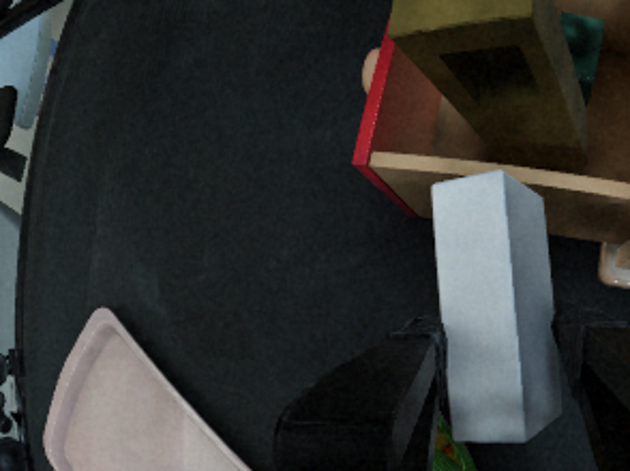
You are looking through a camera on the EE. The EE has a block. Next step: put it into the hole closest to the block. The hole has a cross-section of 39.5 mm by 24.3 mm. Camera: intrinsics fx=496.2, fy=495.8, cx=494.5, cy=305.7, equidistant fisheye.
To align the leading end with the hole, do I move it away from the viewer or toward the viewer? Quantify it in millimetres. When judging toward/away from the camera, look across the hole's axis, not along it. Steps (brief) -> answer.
Leading end at [491, 189], hole at [496, 80]
Gap along the axis ≈ 37.5 mm
Pushed straight in, it lands at [496, 79]
Its miss has a component of 0.8 px toward the viewer
Scale that way ≈ 1.42 px/mm
Offset = 0.8 / 1.42 = 0.6 mm
Final answer: away, 0.6 mm
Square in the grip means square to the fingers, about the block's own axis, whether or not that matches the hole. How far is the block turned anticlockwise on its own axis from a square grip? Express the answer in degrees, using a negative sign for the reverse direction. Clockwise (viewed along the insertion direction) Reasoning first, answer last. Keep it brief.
Across its leading end, its midline runs from [459, 196] to [525, 183]
Square in the fingers, that would run from [455, 192] to [526, 187]
So it's rolled about 26° anticlockwise
Final answer: 26
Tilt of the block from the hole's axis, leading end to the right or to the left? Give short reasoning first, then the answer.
Leading end at [491, 189]
50 mm back along its center line: [506, 358]
If it were straight, that would be at [483, 358]
The difference has a component of 22.3 px to the right
At about 3.44 px/mm, that's 22.3 / 3.44 = 6.5 mm
Its back end leans asin(6.5 / 50) = 7° that way, so its leading end points to the left
Final answer: left
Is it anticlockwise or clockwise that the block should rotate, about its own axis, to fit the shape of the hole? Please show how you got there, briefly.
Across its leading end, its midline runs from [459, 196] to [525, 183]
Matched to the hole, that would run from [457, 195] to [526, 184]
So it's rolled about 6° anticlockwise
Final answer: clockwise
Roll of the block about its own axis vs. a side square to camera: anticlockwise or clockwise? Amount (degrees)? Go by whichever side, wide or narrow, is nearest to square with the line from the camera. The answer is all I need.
anticlockwise, 22 degrees
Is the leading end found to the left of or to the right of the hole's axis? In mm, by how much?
0.0 mm
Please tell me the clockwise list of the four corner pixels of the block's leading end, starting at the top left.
[429, 183], [501, 167], [543, 196], [483, 206]
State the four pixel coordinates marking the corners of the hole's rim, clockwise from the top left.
[437, 55], [518, 45], [546, 102], [479, 107]
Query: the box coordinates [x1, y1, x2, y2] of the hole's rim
[437, 45, 546, 107]
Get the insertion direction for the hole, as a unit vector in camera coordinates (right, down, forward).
[0.04, -1.00, 0.03]
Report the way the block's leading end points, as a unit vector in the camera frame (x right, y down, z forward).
[-0.09, -1.00, 0.03]
